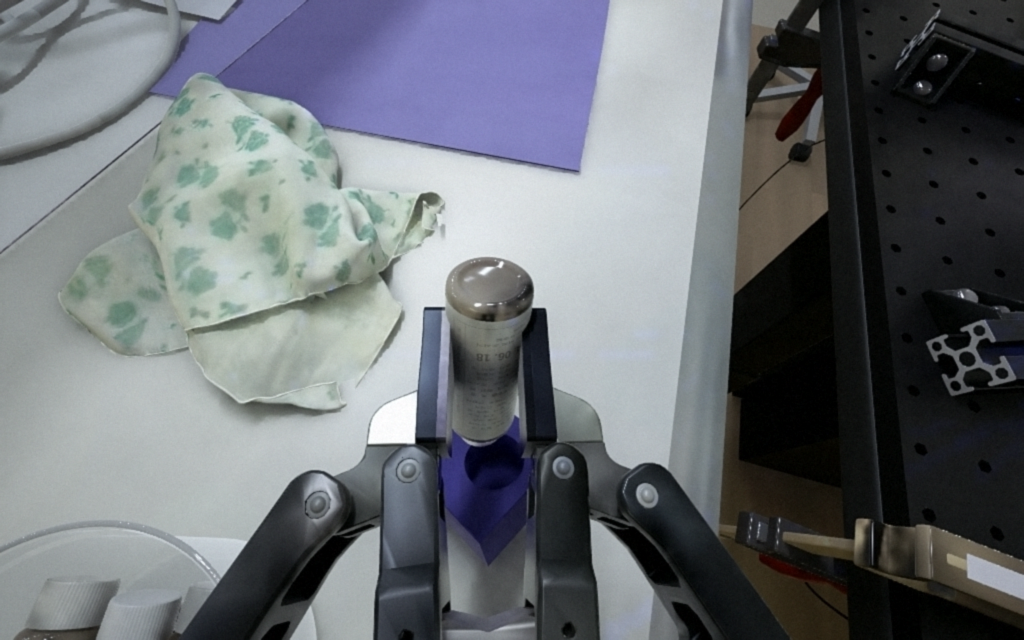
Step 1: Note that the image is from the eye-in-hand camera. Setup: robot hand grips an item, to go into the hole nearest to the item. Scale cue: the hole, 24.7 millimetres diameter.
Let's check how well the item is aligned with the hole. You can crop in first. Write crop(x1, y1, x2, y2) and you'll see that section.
crop(330, 230, 670, 570)
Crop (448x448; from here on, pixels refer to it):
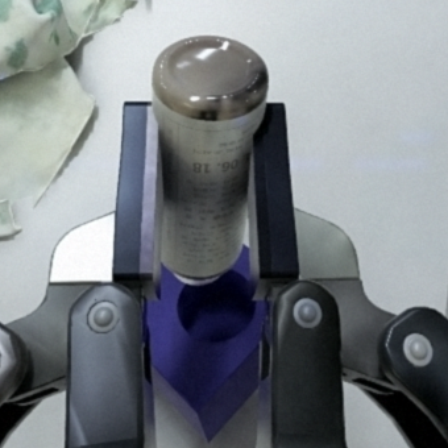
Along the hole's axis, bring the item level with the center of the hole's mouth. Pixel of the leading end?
x=207, y=300
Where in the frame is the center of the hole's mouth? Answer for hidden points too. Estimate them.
x=216, y=303
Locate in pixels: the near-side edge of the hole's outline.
x=225, y=340
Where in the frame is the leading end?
x=197, y=260
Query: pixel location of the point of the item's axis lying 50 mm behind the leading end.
x=206, y=136
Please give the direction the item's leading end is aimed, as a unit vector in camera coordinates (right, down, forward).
[-0.09, 0.72, 0.69]
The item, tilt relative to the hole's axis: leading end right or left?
left
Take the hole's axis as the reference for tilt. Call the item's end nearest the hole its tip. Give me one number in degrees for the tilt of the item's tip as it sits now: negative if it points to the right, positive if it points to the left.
+9.9°
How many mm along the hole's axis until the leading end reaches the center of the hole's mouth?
23.2 mm
